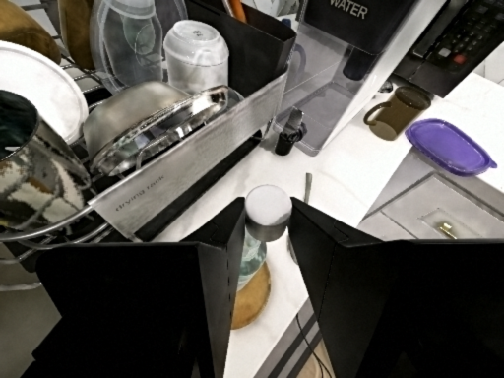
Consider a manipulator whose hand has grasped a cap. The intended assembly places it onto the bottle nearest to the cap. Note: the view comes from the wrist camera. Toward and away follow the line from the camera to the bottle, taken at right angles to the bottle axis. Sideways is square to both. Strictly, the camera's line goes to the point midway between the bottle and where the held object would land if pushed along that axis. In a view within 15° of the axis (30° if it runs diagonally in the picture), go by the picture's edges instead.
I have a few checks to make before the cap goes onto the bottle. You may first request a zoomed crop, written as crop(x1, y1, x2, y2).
crop(200, 170, 300, 270)
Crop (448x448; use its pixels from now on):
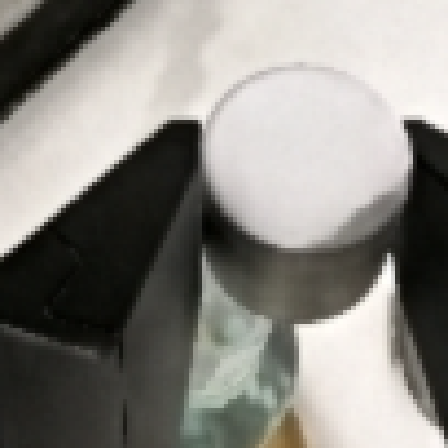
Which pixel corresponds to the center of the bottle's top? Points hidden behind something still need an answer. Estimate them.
[218, 293]
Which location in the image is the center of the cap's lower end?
[294, 233]
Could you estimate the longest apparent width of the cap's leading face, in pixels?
187
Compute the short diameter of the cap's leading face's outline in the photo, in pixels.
173
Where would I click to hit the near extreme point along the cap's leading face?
[256, 316]
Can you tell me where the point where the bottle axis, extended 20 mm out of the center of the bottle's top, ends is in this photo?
[242, 234]
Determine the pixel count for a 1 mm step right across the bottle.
7.3
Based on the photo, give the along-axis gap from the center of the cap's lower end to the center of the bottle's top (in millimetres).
16.7
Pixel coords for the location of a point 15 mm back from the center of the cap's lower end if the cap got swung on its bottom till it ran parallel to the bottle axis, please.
[324, 178]
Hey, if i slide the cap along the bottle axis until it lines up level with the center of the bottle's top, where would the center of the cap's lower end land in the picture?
[268, 281]
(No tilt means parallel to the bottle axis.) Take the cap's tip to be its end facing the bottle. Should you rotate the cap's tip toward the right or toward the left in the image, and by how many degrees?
Toward the left, 9°
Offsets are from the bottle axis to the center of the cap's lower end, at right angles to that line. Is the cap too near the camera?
No
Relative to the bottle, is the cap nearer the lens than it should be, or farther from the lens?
Farther
